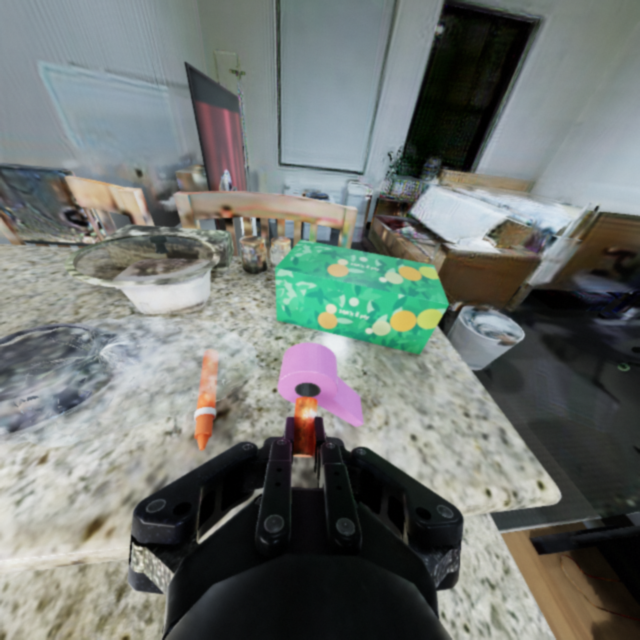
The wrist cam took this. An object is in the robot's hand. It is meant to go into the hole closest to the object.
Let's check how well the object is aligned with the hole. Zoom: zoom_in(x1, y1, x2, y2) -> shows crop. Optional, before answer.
zoom_in(240, 350, 360, 470)
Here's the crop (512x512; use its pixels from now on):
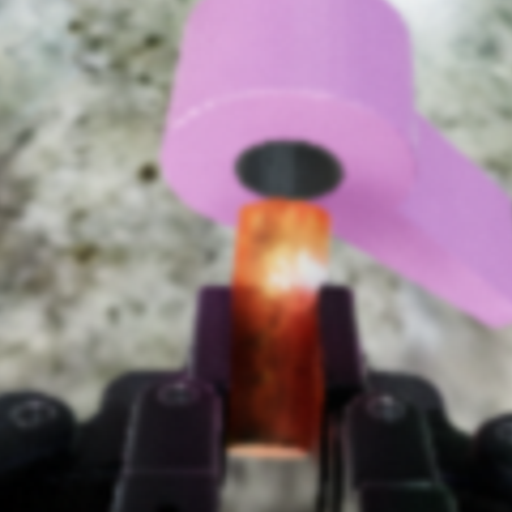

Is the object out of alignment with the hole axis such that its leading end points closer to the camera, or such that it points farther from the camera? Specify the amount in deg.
12° closer

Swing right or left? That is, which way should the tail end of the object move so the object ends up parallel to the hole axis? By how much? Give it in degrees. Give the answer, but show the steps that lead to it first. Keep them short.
Leading end at (284, 216)
30 mm back along its center line: (272, 383)
If it were straight, that would be at (273, 372)
The difference has a component of 0.2 px left
At about 5.6 px/mm, that's 0.2 / 5.6 = 0.0 mm
Its tail end leans asin(0.0 / 30) = 0° that way
So: 0°

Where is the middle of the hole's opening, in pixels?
(289, 171)

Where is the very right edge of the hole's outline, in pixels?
(337, 174)

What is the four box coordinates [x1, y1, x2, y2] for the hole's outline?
[241, 143, 337, 198]

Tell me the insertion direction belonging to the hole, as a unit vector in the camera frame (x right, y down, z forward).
[0.02, -0.64, 0.77]

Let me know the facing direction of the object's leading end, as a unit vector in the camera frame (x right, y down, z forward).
[0.04, -0.78, 0.62]

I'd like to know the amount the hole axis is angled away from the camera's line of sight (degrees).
57

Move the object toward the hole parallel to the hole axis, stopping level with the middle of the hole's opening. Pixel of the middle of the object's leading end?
(287, 176)
